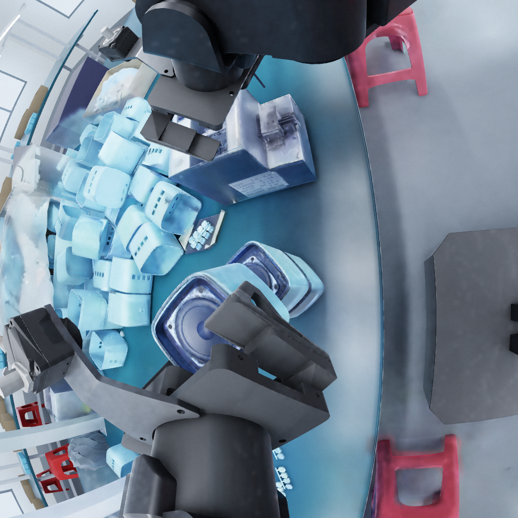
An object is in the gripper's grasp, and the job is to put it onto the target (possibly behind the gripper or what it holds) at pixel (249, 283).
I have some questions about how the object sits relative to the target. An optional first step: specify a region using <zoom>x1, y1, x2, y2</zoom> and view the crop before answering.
<zoom>140, 200, 360, 420</zoom>
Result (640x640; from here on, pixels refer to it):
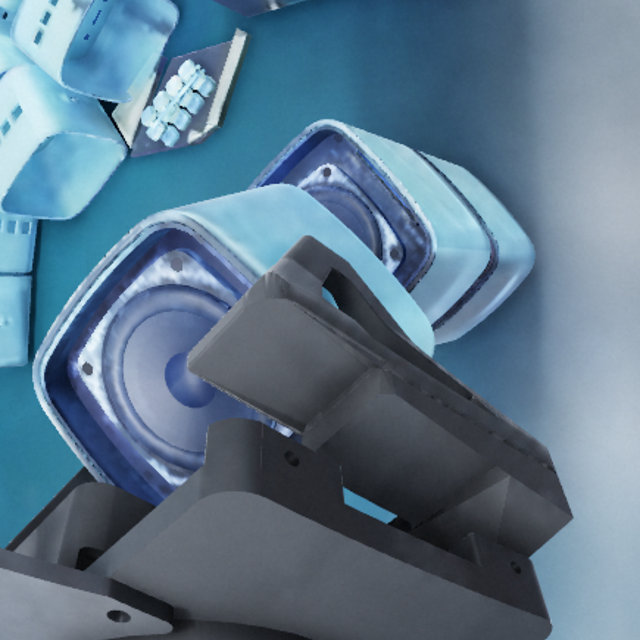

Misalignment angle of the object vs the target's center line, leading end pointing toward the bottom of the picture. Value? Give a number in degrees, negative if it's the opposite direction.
-12

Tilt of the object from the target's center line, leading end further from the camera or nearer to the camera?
Further

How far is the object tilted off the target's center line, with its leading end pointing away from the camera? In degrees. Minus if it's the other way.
9

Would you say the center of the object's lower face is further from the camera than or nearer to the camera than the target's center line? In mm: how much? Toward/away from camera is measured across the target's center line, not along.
Nearer, 13 mm

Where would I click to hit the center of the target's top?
[319, 243]

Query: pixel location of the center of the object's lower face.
[288, 332]

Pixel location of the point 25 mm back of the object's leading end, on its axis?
[253, 356]

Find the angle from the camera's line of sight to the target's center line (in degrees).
30 degrees

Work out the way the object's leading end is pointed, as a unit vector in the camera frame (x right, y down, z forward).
[0.31, -0.08, 0.95]

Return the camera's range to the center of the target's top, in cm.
27.8 cm

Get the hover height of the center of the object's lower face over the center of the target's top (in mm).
44 mm

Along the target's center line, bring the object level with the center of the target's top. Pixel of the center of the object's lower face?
[355, 323]

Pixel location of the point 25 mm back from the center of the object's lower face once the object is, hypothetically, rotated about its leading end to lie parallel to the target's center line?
[240, 337]
